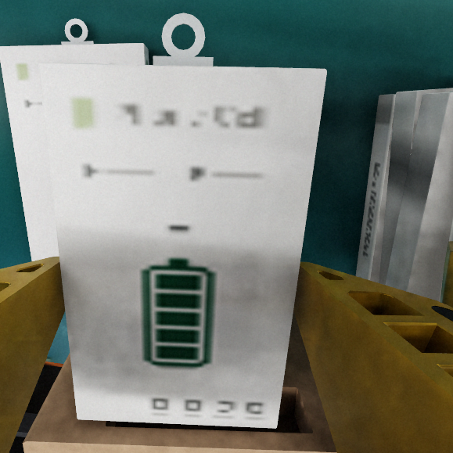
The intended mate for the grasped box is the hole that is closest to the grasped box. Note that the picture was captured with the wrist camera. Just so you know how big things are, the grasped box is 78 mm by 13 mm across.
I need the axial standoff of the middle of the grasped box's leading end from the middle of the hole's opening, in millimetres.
1.5

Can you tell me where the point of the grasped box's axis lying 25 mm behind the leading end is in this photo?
(178, 356)

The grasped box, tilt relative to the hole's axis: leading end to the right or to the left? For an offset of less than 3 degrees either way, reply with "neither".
neither

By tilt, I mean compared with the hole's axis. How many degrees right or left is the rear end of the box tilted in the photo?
2° right.

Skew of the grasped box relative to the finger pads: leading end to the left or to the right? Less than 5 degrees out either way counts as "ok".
ok

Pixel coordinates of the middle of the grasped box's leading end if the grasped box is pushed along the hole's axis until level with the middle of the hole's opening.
(177, 407)

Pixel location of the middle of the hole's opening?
(207, 405)

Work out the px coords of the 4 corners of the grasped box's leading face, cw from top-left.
(90, 382), (267, 389), (277, 429), (76, 420)

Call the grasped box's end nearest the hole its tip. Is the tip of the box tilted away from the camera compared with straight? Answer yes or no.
yes

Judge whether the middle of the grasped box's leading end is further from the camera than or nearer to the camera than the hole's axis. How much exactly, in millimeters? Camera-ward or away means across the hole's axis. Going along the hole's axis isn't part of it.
0.6 mm nearer

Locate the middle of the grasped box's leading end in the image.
(177, 404)

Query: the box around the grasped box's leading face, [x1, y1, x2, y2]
[76, 382, 277, 429]

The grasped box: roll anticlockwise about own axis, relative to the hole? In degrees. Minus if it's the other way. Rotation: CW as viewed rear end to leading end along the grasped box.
0

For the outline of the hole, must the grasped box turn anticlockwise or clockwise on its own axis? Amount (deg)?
0 degrees
